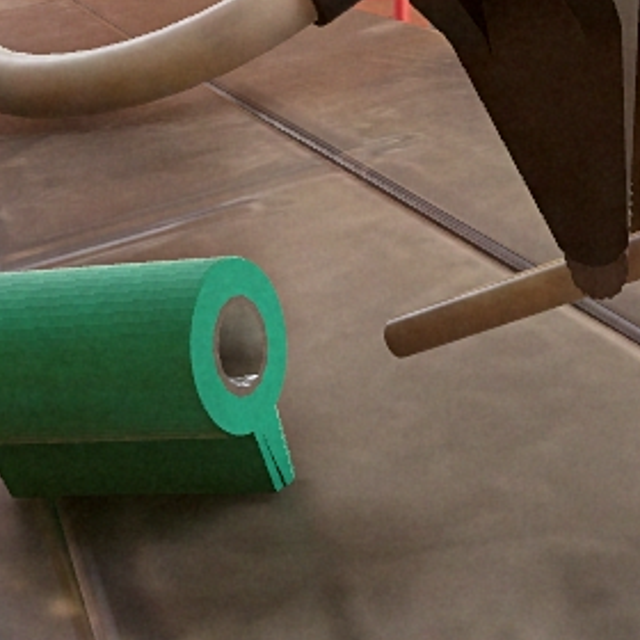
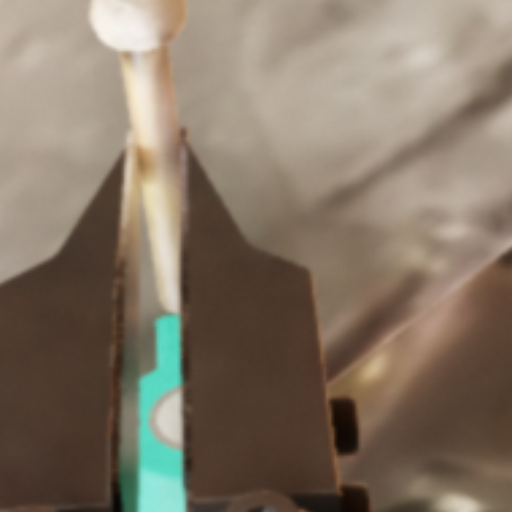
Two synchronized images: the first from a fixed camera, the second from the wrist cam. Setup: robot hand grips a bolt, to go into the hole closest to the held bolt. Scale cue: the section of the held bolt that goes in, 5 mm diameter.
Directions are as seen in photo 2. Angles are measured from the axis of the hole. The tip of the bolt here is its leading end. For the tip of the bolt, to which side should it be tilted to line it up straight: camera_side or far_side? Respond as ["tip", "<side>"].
["tip", "camera_side"]

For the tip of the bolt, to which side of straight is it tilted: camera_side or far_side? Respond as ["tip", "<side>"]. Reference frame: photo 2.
["tip", "far_side"]
